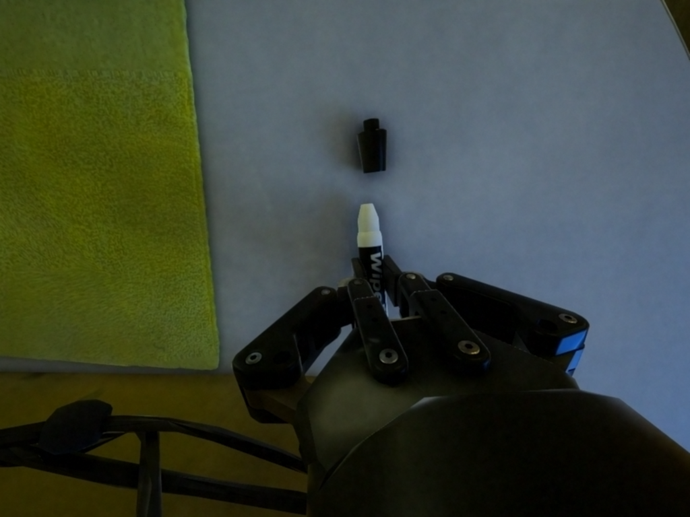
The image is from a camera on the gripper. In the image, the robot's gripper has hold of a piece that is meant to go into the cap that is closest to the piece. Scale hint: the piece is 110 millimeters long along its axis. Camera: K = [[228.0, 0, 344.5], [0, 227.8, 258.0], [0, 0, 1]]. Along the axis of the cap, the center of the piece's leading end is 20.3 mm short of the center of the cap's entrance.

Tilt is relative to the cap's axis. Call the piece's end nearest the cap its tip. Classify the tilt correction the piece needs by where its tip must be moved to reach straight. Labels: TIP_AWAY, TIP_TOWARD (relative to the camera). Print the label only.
TIP_TOWARD

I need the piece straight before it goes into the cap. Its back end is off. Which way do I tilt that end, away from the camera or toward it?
Away from the camera.

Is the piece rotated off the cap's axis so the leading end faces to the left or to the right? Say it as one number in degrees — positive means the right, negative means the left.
0

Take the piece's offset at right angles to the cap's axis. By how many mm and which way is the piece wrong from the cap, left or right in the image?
7 mm left

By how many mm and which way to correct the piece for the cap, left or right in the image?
7 mm right

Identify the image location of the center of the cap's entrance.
(374, 171)

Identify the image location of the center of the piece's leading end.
(366, 204)

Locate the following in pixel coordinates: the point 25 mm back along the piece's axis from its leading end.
(369, 240)

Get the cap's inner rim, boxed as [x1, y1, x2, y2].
[363, 170, 385, 173]

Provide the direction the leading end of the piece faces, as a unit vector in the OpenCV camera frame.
[-0.09, -0.99, -0.14]

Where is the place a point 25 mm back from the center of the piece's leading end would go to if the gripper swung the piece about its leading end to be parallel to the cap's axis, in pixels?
(369, 239)

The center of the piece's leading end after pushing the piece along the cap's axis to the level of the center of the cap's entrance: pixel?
(364, 172)
